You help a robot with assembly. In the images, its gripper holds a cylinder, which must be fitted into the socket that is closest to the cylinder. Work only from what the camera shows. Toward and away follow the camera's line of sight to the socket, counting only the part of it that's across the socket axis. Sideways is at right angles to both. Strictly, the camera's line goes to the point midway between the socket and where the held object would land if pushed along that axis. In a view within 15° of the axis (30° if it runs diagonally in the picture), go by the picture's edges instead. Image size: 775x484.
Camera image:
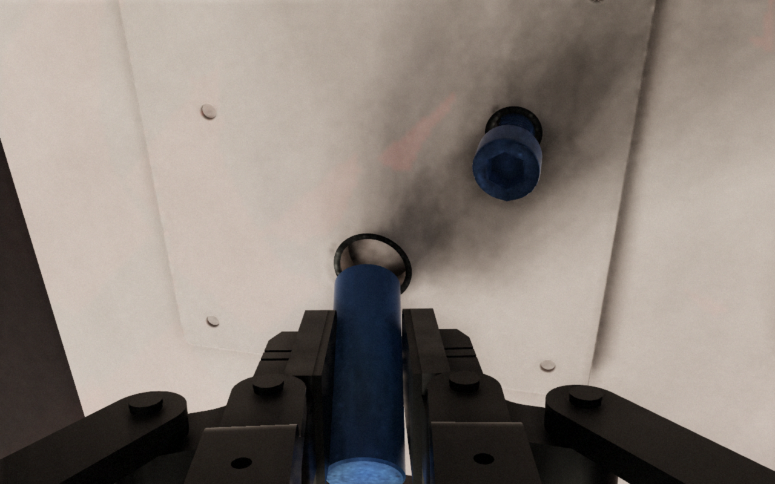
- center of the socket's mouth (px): (372, 268)
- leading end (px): (367, 284)
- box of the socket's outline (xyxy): [339, 239, 405, 296]
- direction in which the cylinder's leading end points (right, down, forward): [-0.01, -0.72, 0.69]
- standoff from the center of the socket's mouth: 4.7 mm
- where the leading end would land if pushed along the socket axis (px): (372, 274)
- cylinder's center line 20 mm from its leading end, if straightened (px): (345, 334)
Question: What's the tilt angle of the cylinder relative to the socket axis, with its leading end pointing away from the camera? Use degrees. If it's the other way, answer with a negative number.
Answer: -11
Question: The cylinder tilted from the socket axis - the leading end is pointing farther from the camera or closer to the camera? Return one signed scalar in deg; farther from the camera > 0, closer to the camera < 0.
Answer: -11
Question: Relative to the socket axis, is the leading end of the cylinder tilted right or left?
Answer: left
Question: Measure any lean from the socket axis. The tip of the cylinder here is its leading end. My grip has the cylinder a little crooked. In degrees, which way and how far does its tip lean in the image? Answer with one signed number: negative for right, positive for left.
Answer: 17°
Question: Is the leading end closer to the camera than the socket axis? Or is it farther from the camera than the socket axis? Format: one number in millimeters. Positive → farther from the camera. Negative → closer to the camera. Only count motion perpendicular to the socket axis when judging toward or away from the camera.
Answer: 1.6
